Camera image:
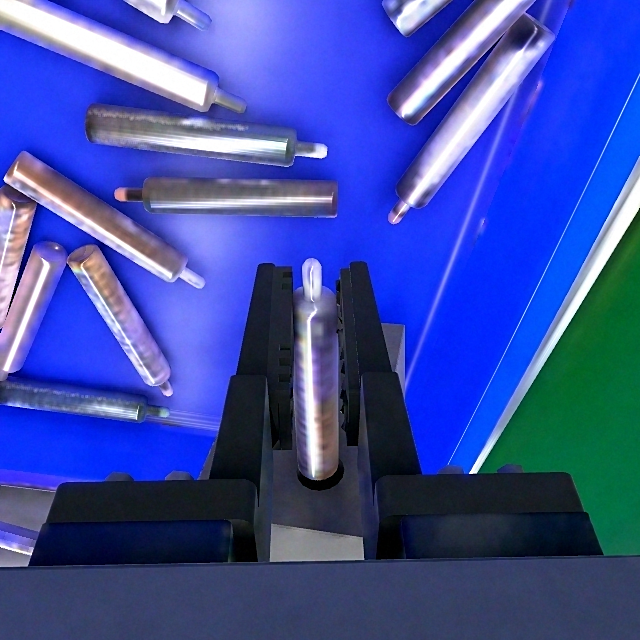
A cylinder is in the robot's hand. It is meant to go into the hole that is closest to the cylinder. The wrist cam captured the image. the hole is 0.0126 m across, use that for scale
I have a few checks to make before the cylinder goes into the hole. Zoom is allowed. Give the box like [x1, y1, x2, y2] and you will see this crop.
[200, 380, 400, 580]
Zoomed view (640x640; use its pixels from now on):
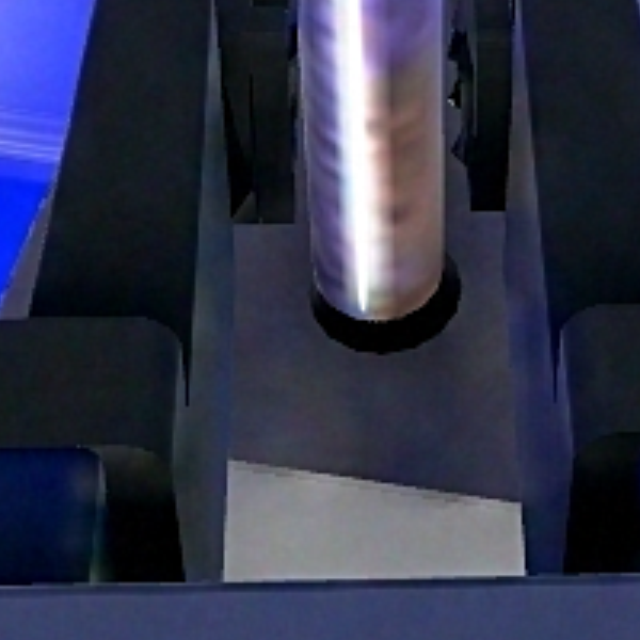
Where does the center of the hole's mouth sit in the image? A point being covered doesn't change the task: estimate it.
(385, 289)
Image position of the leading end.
(378, 272)
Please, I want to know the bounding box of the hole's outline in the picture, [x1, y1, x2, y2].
[308, 228, 462, 354]
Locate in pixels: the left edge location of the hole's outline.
(308, 300)
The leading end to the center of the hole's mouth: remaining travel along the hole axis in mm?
1.5 mm
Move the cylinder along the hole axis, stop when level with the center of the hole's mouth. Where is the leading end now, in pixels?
(379, 284)
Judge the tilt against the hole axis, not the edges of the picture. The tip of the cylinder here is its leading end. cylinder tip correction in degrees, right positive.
4
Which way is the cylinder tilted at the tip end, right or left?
Left
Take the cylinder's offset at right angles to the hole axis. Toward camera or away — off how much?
0.7 mm away from the camera.
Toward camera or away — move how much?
0.7 mm toward the camera.
